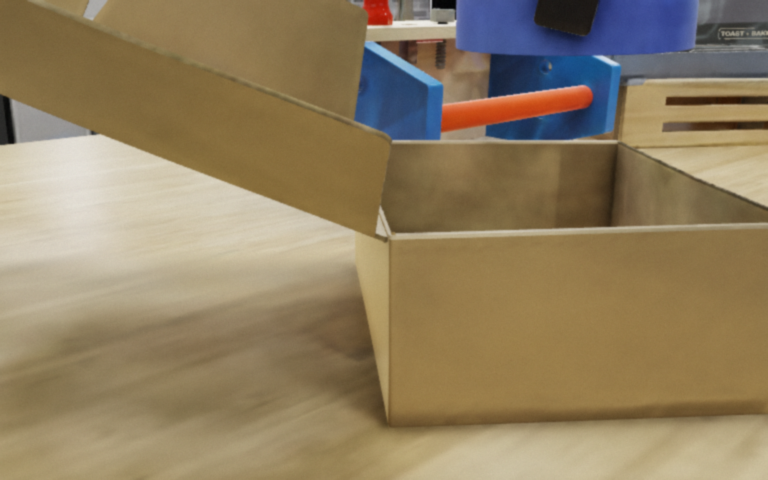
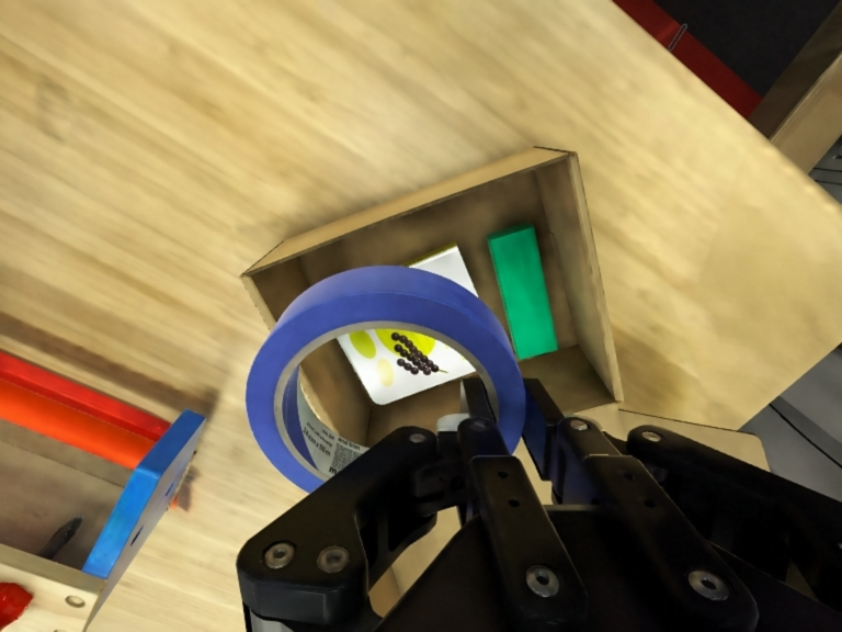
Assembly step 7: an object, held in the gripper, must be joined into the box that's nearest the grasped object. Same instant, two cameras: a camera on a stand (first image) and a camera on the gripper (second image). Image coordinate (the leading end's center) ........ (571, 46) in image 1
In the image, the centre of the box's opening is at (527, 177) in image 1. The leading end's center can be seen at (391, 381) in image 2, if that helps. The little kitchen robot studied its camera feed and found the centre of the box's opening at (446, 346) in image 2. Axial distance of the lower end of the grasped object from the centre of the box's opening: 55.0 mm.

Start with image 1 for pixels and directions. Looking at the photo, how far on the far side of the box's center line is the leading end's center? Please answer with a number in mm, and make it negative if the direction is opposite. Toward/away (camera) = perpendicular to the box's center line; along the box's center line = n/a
26.1
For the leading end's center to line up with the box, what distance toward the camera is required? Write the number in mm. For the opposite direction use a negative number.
26.1
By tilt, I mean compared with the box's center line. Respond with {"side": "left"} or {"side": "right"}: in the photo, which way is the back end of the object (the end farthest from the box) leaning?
{"side": "left"}
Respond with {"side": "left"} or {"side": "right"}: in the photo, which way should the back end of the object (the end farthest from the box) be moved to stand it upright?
{"side": "right"}
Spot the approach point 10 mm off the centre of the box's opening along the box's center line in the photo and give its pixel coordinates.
(528, 155)
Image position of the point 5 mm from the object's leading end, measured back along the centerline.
(572, 34)
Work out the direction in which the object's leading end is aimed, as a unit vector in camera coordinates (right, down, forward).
[0.02, 0.95, 0.30]
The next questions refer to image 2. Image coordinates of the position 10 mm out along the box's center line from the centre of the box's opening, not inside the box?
(447, 355)
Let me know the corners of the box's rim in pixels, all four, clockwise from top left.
(247, 273), (565, 154), (618, 409), (363, 481)
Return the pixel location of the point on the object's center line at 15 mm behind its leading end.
(388, 403)
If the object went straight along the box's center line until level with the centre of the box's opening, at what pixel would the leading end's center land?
(397, 324)
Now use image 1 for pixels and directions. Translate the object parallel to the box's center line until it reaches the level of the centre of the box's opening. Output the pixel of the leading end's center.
(560, 167)
